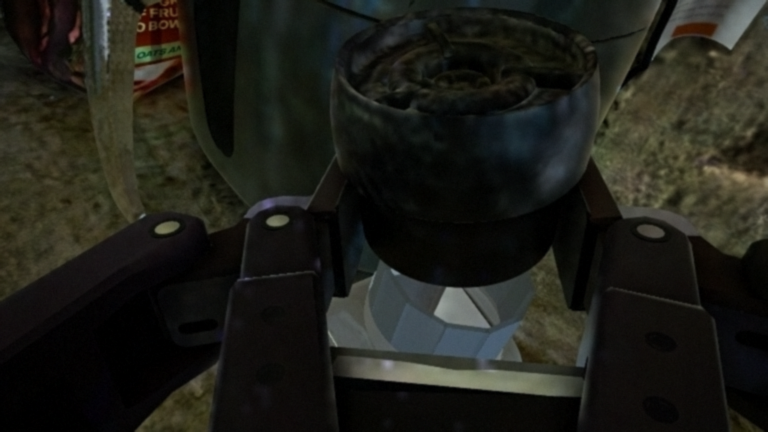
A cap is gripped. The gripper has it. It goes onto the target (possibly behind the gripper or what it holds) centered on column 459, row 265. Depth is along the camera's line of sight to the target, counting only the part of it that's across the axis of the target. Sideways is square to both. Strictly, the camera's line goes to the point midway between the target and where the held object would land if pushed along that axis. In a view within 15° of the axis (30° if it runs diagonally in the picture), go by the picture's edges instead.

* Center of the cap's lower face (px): [456, 217]
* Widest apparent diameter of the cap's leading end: 192 px
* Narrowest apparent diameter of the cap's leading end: 128 px
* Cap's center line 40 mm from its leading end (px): [462, 62]
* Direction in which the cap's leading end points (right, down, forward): [0.07, 0.74, 0.66]
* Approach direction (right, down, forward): [-0.21, 0.72, 0.67]
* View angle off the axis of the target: 46°
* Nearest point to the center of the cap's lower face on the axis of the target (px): [477, 229]
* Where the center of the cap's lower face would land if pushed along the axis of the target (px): [440, 254]
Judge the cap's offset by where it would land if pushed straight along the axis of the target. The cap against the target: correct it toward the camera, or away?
toward the camera
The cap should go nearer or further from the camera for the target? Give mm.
Nearer, 1 mm.
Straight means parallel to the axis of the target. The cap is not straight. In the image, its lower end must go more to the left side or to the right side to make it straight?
left
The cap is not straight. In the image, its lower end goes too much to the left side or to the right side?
right
